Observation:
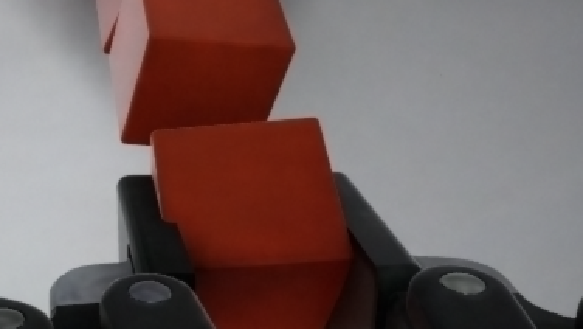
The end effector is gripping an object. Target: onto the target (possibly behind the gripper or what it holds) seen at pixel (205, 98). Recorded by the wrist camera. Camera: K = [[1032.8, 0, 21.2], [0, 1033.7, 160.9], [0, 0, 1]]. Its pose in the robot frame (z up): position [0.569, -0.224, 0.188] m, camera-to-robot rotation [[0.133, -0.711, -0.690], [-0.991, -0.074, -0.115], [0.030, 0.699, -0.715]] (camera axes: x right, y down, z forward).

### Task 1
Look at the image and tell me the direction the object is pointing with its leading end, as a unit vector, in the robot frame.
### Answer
[0.14, 0.01, -0.99]

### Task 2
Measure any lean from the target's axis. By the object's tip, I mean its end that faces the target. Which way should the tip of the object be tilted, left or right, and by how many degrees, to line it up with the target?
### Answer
Left, 3 degrees

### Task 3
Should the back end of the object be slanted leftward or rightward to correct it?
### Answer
It should be slanted rightward.

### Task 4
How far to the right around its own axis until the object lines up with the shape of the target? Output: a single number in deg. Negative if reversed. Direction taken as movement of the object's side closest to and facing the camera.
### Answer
+14

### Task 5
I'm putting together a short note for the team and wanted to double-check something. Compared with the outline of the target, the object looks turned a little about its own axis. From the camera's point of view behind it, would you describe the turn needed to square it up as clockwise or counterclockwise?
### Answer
Clockwise

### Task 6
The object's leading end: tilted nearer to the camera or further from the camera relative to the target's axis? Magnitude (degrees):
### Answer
8° nearer

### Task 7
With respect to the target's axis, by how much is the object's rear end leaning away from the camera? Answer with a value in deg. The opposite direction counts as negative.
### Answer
+8

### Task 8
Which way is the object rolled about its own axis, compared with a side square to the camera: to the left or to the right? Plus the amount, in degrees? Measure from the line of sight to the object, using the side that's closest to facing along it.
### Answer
9° right

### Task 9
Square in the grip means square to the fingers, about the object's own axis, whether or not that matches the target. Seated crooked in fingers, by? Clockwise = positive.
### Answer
-5°

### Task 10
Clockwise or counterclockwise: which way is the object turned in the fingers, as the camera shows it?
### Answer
counterclockwise

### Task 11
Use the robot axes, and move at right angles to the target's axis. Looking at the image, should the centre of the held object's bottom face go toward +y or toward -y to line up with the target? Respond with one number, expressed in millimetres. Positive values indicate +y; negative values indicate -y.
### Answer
+0.9

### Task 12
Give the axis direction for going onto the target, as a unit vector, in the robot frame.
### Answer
[0.00, 0.00, -1.00]

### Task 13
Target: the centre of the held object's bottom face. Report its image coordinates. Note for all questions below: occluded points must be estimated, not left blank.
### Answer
(229, 170)

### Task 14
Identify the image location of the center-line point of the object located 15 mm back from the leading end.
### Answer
(243, 249)

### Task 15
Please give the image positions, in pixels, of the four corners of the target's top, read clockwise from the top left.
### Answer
(150, 33), (299, 47), (255, 156), (119, 145)

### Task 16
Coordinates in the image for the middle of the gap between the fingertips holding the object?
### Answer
(226, 226)

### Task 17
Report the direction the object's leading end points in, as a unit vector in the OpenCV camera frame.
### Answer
[-0.03, -0.80, 0.61]

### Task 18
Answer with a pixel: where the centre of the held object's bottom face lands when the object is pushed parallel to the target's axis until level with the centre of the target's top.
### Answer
(211, 97)

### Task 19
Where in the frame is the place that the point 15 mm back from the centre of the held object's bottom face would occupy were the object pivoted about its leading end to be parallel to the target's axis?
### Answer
(246, 240)

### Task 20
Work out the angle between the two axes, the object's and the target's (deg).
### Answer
8
